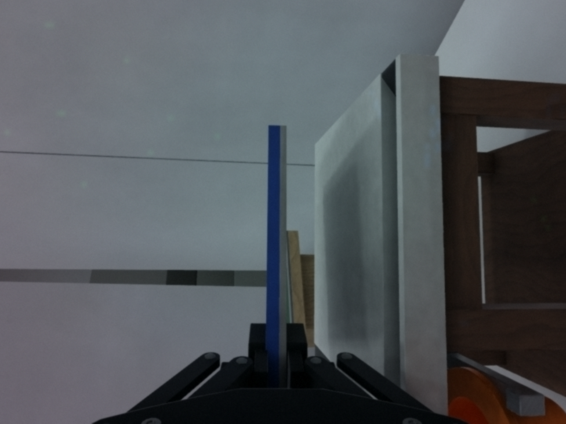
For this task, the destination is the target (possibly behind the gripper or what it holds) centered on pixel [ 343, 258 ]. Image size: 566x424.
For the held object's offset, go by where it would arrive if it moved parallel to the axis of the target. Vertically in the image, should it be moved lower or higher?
Higher
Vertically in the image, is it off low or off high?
Low
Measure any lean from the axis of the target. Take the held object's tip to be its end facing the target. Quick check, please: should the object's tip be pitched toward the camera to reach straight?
No
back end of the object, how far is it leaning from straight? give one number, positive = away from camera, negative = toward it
+6°
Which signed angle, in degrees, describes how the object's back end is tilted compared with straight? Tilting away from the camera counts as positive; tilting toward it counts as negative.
+6°
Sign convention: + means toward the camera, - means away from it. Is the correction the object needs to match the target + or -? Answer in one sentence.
The correction is -.
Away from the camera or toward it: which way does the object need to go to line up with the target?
away
